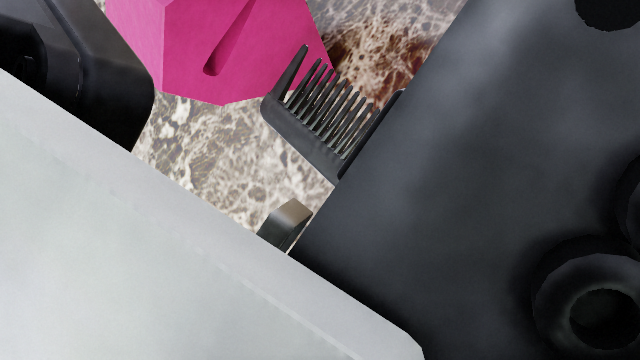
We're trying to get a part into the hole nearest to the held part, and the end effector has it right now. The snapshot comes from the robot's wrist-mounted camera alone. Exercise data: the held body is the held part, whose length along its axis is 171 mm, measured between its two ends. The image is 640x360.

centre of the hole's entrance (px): (231, 35)
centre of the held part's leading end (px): (281, 78)
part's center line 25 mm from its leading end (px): (337, 127)
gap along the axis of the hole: 21 mm
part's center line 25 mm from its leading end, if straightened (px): (337, 126)
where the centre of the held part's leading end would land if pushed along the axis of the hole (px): (239, 42)
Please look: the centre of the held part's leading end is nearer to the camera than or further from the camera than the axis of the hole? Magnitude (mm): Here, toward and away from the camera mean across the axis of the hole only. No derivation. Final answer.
further, 4 mm
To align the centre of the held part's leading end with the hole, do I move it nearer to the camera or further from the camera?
nearer
